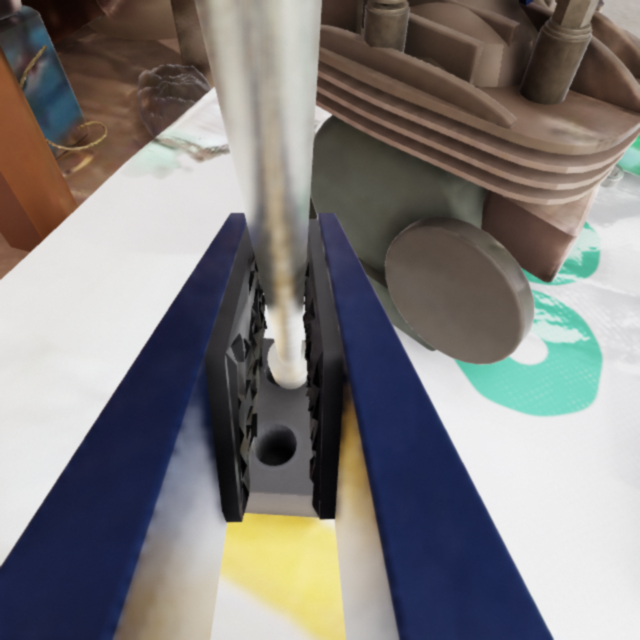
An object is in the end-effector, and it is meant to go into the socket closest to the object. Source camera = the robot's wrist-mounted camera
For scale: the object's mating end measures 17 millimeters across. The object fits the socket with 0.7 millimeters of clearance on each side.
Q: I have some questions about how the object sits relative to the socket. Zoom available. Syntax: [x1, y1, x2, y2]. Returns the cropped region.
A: [190, 230, 370, 410]
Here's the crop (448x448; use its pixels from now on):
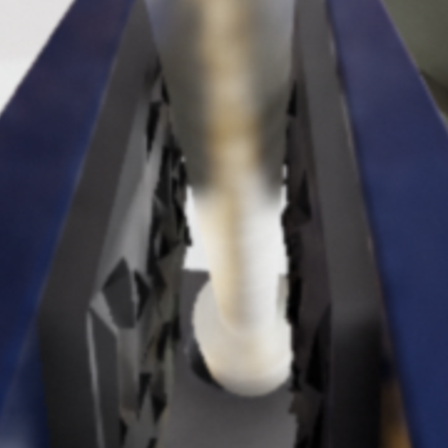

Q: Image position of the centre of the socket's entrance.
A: (234,346)

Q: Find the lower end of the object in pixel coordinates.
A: (251,350)

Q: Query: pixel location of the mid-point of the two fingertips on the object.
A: (234,114)

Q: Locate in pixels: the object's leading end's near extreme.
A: (255,396)

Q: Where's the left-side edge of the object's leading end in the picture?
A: (205,355)

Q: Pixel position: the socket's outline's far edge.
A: (230,305)

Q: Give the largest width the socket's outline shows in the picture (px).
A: 97 px

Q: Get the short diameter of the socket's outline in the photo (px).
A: 82 px

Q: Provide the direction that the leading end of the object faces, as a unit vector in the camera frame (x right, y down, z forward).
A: [-0.04, 0.25, 0.97]

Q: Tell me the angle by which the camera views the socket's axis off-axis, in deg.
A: 30°

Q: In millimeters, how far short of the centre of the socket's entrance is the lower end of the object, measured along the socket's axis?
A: 6 mm

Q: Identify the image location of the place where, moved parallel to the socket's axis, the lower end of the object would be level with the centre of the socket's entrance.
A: (252,366)

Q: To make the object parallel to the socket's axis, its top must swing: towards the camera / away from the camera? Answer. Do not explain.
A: Away

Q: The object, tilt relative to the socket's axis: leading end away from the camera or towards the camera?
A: Away

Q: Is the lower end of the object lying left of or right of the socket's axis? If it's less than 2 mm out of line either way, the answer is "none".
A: Right

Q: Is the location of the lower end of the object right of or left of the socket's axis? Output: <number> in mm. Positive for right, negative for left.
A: 3

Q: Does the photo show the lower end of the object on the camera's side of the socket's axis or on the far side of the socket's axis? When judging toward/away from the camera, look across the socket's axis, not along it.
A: Camera's side
